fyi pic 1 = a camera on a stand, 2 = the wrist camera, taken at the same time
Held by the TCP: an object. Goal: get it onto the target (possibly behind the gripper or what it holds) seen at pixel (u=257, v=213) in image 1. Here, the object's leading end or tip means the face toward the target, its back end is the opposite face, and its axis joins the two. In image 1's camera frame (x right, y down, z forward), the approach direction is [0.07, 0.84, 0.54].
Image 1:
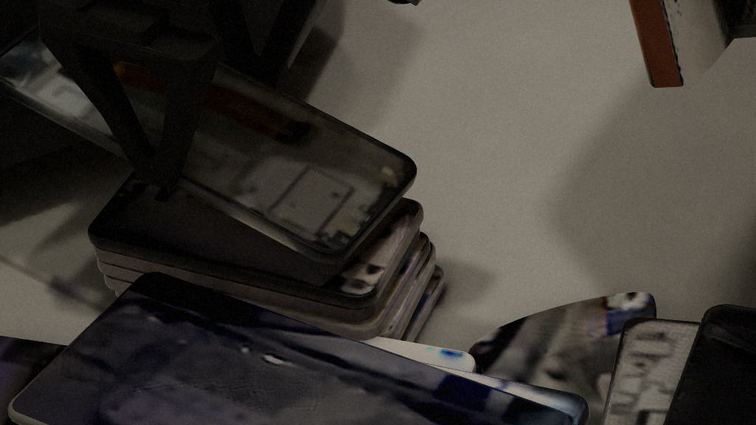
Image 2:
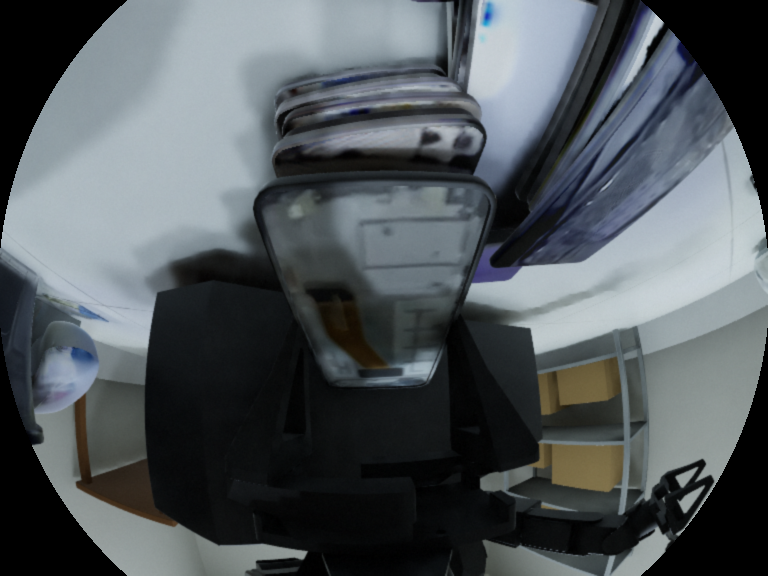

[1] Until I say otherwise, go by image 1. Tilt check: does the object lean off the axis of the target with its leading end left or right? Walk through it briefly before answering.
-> Leading end at x=200, y=128
10 mm back along its center line: x=205, y=108
If it were straight, that would be at x=197, y=106
The difference has a component of 7.2 px right
At about 2.56 px/mm, that's 7.2 / 2.56 = 2.8 mm
Its back end leans asin(2.8 / 10) = 16° that way, so its leading end points left
Answer: left

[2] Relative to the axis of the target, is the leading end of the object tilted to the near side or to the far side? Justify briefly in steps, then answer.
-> Leading end at x=200, y=128
10 mm back along its center line: x=205, y=108
If it were straight, that would be at x=197, y=106
The difference has a component of 2.0 px to the near side
At about 1.25 px/mm, that's 2.0 / 1.25 = 1.6 mm
Its back end leans asin(1.6 / 10) = 9° that way, so its leading end points to the far side
Answer: far side

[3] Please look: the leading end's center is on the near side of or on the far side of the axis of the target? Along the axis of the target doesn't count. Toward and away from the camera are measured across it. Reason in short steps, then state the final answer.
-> Image 1: leading end at x=200, y=128, target at x=257, y=213
Image 2: leading end at x=376, y=325, target at x=370, y=241
Let g be the gap along the axis, d the offset away from image 1's camera, and s the offset to the right in image 1
s ≈ -18.3 mm
In image 1 it looks 36.1 mm out along the axis: 0.85 g + 0.53 d + 0.01 s = 36.1
In image 2 it looks 1.4 mm across the axis (right is positive): -0.84 d - 0.55 s = 1.4
Solving: g = 36.3 mm, d = 10.3 mm
Answer: far side
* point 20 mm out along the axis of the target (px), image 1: x=252, y=171
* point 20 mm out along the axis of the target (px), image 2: x=372, y=279
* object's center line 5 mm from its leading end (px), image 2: x=377, y=334
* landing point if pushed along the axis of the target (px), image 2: x=374, y=261
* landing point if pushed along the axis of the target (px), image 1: x=210, y=205
